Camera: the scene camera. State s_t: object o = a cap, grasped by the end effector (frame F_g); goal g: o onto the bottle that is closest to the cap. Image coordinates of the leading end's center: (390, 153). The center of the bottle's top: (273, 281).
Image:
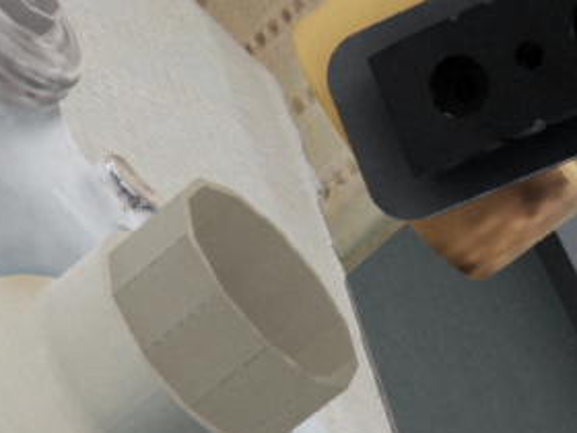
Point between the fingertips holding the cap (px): (447, 128)
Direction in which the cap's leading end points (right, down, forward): [-0.77, 0.57, 0.29]
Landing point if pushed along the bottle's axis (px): (258, 261)
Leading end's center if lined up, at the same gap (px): (406, 173)
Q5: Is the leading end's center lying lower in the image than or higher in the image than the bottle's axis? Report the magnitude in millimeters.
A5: 3.3 mm higher
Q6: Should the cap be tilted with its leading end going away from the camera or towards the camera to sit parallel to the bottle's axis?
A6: Away
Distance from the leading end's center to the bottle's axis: 3.3 mm
